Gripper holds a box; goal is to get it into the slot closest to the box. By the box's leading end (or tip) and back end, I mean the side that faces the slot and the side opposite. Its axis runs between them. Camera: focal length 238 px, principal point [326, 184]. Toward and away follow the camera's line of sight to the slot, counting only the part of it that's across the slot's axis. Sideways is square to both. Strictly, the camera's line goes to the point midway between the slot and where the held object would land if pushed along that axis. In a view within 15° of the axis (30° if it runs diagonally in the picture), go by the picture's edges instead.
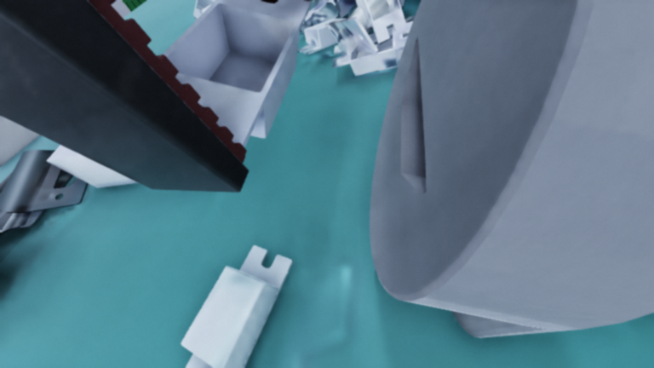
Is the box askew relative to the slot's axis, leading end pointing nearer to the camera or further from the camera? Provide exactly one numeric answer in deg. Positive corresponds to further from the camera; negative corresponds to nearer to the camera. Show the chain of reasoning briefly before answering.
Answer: If it were straight, the box would be seen about 104° from end-on
It's seen about 103° from end-on
Its back end leans 104 - 103 = 1° nearer to the camera, so its leading end points further from the camera
So: 1

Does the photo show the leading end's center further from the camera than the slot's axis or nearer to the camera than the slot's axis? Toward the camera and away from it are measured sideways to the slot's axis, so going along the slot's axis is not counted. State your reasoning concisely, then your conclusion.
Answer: Leading end at [287, 78], slot at [410, 115]
Gap along the axis ≈ 36.3 mm
Pushed straight in, it lands at [419, 102]
Its miss has a component of 5.7 px nearer to the camera
Scale that way ≈ 0.93 px/mm
Offset = 5.7 / 0.93 = 6.1 mm
So: nearer

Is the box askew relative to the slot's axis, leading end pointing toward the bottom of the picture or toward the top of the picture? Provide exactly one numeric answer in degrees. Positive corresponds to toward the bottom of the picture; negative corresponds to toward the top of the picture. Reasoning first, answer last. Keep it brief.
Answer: Leading end at [287, 78]
20 mm back along its center line: [214, 64]
If it were straight, that would be at [215, 65]
The difference has a component of 1.2 px toward the top of the picture
At about 4.03 px/mm, that's 1.2 / 4.03 = 0.3 mm
Its back end leans asin(0.3 / 20) = 1° that way, so its leading end points toward the bottom of the picture
So: 1

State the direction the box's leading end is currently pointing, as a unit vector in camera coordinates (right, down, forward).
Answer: [0.98, 0.20, -0.01]
